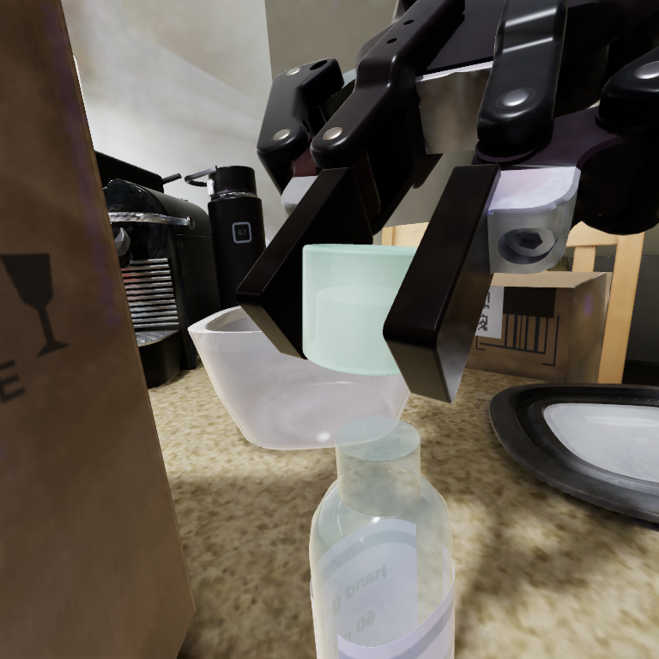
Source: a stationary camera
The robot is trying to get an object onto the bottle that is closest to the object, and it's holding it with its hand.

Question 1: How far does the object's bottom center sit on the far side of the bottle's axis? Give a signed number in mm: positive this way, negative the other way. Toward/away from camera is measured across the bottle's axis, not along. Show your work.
Bottom at (364, 352), bottle at (376, 436)
Gap along the axis ≈ 21.3 mm
Pushed straight on, it lands at (369, 449)
Its miss has a component of 13.1 px to the near side
Scale that way ≈ 2.46 px/mm
Offset = 13.1 / 2.46 = 5.3 mm
Answer: -5.3

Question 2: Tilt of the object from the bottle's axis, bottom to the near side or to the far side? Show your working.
If it were straight, the object would be seen about 73° from end-on
It's seen about 71° from end-on
Its top leans 73 - 71 = 2° to the near side, so its bottom points to the far side
Answer: Far side

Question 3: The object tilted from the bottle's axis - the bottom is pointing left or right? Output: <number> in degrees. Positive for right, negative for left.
-6

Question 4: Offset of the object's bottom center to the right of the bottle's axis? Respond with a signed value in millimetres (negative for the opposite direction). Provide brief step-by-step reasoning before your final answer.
Bottom at (364, 352), bottle at (376, 436)
Gap along the axis ≈ 21.3 mm
Pushed straight on, it lands at (369, 449)
Its miss has a component of 8.0 px left
Scale that way ≈ 4.6 px/mm
Offset = 8.0 / 4.6 = 1.7 mm
Answer: -1.7
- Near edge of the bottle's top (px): (378, 461)
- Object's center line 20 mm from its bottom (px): (370, 249)
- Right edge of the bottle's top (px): (420, 435)
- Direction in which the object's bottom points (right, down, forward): [-0.03, 0.96, 0.27]
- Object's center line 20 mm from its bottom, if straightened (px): (359, 249)
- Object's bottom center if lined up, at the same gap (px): (372, 345)
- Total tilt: 6 deg
